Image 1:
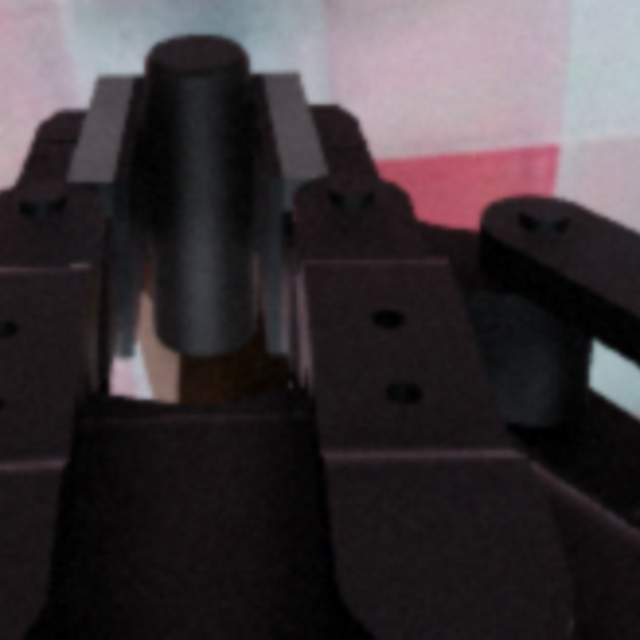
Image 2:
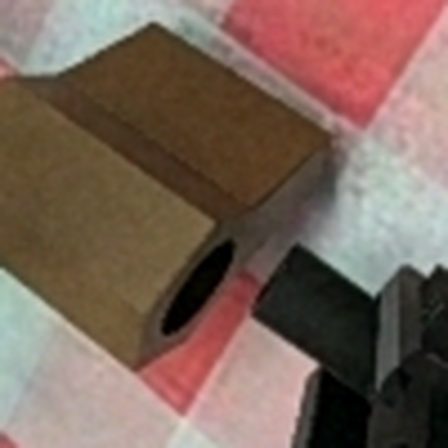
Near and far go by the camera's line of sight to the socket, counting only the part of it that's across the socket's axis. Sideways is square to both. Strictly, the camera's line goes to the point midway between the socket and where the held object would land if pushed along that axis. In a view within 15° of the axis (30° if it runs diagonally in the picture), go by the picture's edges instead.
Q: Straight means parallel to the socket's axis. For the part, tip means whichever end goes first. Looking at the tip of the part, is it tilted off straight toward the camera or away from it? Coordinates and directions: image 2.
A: Toward
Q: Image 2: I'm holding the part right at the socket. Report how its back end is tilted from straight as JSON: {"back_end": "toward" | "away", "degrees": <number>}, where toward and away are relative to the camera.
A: {"back_end": "away", "degrees": 16}
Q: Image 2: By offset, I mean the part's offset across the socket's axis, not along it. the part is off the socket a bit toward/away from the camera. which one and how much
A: toward, 4.8 mm
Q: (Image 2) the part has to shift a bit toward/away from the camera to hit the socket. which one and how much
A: away, 4.8 mm
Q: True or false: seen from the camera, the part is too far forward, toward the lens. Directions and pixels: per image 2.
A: True
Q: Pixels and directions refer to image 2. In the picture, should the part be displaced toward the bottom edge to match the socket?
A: Yes
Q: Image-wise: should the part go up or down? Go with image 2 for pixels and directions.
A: Down
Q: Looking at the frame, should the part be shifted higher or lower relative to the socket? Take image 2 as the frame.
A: Lower
